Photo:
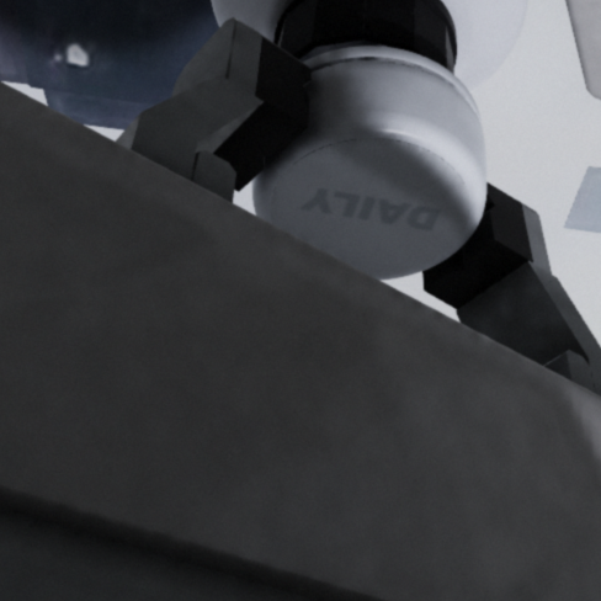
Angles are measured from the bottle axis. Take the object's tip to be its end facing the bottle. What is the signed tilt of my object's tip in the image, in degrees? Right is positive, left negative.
-3°

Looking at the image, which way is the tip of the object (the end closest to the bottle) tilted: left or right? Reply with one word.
left

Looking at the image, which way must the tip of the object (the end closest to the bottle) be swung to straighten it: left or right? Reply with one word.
right

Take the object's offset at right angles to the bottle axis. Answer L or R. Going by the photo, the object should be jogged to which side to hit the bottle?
L

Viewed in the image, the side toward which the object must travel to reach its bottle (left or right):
Left

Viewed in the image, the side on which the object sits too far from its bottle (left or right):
Right

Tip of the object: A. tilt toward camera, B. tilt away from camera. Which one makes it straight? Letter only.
A

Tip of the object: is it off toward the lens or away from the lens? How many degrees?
Away from the lens, 4°

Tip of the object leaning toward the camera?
No
